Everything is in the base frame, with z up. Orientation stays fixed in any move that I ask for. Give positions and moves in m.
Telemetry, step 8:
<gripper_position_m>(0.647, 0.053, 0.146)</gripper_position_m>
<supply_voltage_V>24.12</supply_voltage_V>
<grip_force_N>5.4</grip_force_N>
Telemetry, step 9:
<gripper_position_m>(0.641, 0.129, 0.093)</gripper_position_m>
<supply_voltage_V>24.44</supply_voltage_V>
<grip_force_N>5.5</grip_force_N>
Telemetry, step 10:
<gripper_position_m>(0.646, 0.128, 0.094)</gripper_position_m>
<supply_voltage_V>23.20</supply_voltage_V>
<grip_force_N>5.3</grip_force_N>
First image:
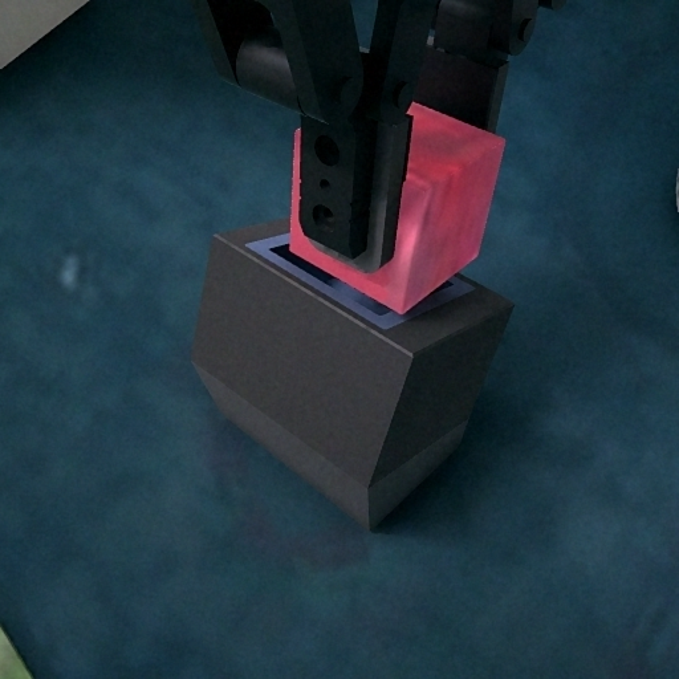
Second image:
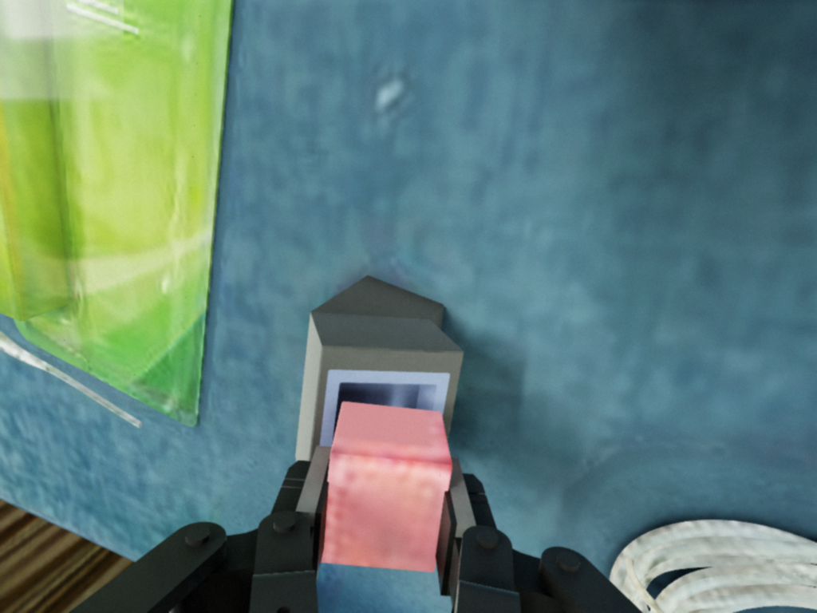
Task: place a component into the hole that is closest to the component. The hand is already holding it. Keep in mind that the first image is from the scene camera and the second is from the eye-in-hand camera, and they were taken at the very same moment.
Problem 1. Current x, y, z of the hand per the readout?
(0.646, 0.128, 0.094)
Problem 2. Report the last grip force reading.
5.3 N
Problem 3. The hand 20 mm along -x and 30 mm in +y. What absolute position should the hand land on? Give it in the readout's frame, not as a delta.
(0.626, 0.158, 0.094)
